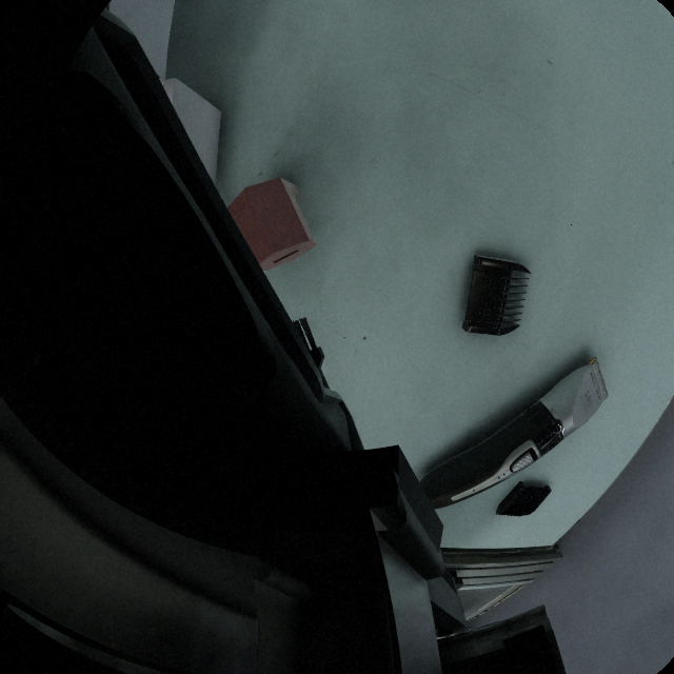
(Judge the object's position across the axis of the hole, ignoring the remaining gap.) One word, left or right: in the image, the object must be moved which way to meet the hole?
right

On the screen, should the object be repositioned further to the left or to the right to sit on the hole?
It should be repositioned further to the right.

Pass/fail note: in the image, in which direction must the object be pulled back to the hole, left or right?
Right

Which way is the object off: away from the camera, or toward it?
toward

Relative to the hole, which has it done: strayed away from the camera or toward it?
toward

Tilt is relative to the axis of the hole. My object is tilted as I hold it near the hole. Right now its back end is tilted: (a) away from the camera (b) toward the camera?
b
